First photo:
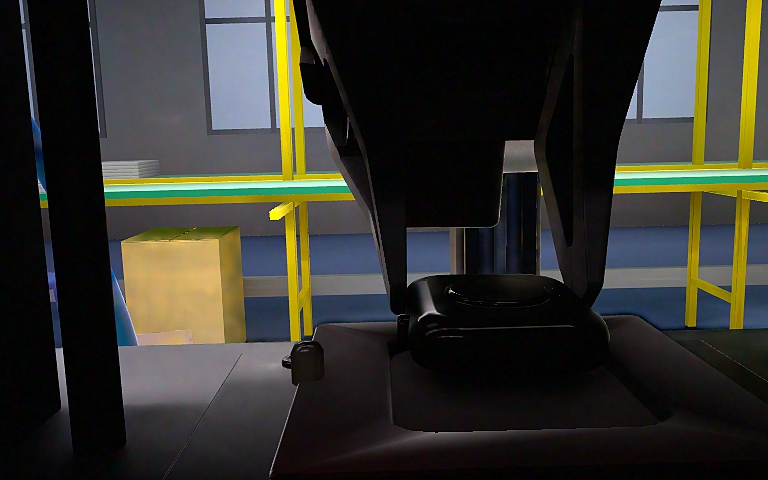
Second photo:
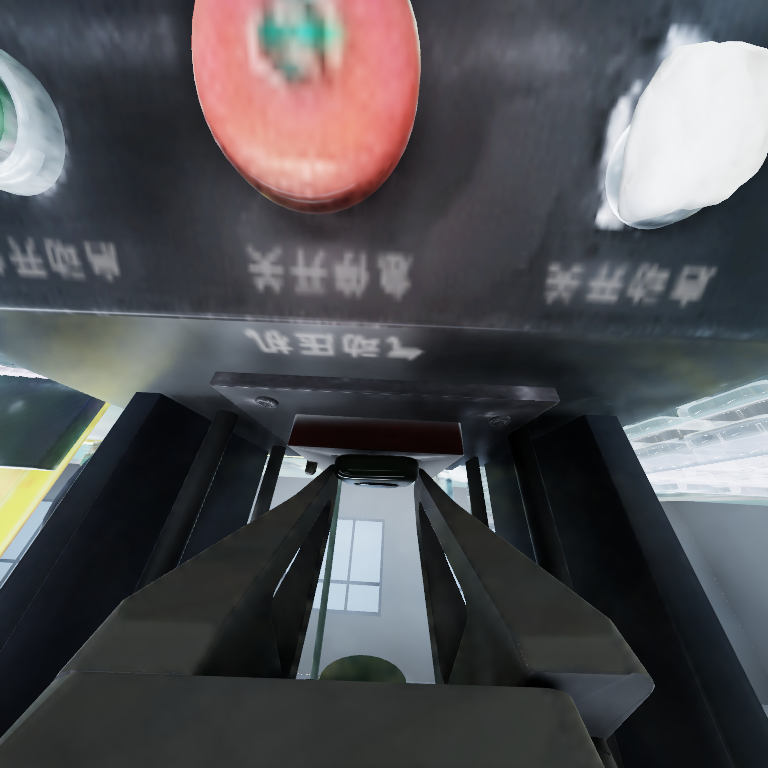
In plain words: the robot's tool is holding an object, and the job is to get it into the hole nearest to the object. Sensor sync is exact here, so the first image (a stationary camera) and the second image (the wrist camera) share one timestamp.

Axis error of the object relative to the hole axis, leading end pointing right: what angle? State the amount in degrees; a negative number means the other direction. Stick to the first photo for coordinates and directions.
-1

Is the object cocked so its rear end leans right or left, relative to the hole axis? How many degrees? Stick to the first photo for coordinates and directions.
1° right

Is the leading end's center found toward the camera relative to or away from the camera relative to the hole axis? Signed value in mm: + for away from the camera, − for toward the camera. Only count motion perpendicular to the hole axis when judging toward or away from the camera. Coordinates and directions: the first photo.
+16.8

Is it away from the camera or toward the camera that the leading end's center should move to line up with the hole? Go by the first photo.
Toward

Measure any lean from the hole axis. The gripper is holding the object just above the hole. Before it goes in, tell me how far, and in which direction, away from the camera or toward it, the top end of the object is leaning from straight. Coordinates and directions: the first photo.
2 degrees, toward the camera

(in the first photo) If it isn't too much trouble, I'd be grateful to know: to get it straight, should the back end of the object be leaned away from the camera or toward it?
Away

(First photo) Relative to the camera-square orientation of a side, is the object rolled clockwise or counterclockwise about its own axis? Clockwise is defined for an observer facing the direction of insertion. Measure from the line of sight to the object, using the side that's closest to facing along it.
Counterclockwise
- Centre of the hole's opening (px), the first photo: x=506, y=371
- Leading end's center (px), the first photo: x=495, y=339
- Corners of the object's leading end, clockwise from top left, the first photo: x=403, y=311, x=556, y=309, x=620, y=377, x=413, y=379
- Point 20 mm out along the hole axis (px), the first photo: x=506, y=269
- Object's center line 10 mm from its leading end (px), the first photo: x=496, y=294
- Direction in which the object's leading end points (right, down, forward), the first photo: [0.01, 0.98, 0.18]
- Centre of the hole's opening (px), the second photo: x=376, y=466
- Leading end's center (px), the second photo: x=377, y=462
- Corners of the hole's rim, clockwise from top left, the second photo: x=327, y=453, x=424, y=459, x=412, y=475, x=343, y=471
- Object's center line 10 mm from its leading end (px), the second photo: x=376, y=483
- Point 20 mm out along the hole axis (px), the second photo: x=374, y=504
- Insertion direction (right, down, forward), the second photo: [0.05, -0.86, 0.50]
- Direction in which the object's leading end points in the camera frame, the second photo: [0.03, -0.88, 0.48]
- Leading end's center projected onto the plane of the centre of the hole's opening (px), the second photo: x=377, y=460
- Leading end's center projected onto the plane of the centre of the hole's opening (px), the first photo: x=495, y=344

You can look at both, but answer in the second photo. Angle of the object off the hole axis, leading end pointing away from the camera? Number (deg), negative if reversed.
-2

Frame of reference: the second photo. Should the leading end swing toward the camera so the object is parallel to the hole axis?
No
